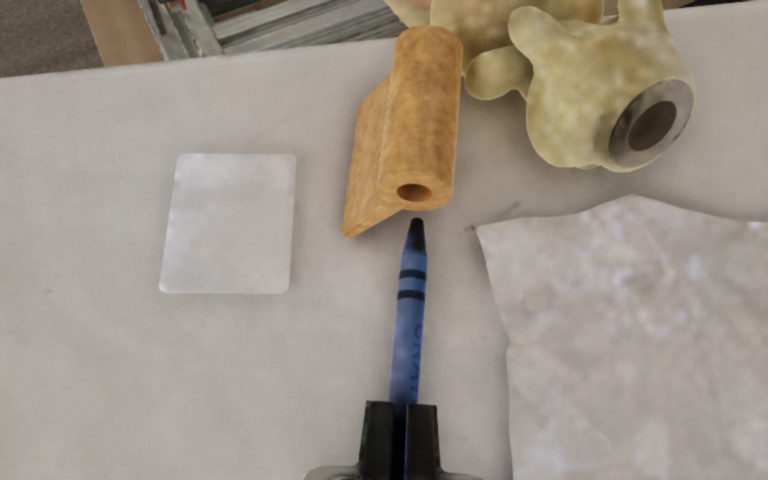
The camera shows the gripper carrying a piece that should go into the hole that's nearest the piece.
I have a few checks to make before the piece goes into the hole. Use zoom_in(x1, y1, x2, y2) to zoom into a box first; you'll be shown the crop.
zoom_in(330, 150, 490, 310)
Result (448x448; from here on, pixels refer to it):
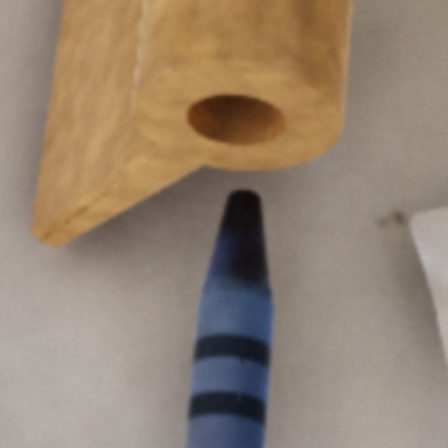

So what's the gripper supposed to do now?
Swing the piece's tail end 3° to the near side, pivoting on its leading end. Shift the piece 2 mm left and 8 mm to the near side. Then push it straight in.
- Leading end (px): (244, 194)
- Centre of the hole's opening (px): (236, 120)
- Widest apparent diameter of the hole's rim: 101 px
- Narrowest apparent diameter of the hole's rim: 50 px
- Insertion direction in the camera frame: [0.10, -0.90, 0.43]
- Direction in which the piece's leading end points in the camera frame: [0.09, -0.92, 0.39]

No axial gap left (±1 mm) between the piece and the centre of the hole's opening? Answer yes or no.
No
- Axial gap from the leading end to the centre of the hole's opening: 4 mm
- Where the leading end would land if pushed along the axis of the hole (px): (247, 160)
